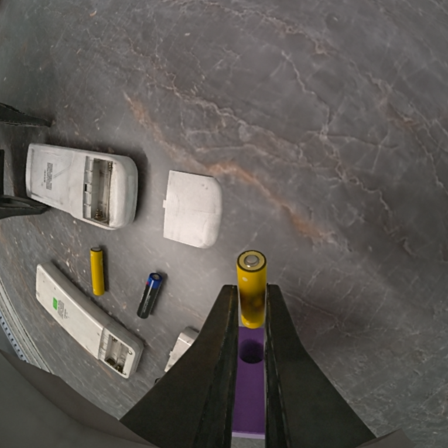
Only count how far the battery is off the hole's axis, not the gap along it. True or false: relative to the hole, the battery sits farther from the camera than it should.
True
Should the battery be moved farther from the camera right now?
No
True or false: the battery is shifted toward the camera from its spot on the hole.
False
